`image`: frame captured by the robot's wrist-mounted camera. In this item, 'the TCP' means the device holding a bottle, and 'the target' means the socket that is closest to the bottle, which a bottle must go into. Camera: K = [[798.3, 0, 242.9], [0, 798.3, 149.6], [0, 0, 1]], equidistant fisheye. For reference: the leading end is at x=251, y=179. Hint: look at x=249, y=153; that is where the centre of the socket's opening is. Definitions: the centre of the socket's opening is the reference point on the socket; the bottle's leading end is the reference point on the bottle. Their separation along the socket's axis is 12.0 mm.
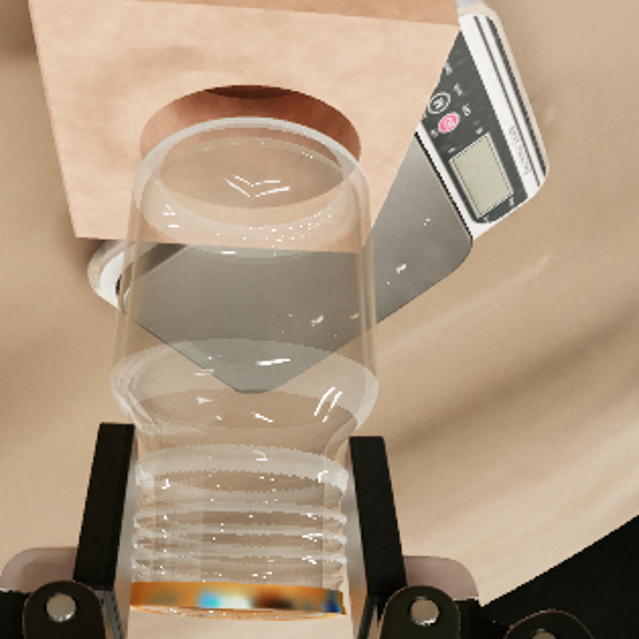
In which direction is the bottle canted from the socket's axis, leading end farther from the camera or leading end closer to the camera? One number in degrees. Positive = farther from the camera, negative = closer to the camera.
3

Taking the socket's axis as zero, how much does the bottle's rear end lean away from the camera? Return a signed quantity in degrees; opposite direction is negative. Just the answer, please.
-3

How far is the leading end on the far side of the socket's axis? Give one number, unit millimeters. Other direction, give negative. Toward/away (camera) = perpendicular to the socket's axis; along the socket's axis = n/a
-7

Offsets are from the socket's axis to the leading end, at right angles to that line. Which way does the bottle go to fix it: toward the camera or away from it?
Away from the camera, 7 mm.

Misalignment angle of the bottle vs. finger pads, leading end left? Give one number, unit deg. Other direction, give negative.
-1
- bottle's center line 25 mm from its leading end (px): x=248, y=272
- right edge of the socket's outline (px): x=360, y=155
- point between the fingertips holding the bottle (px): x=240, y=462
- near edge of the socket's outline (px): x=250, y=84
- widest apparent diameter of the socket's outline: 221 px
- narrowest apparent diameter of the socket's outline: 123 px
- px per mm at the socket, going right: 3.9
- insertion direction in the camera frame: [0.02, -0.83, 0.55]
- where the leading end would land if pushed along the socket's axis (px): x=252, y=138
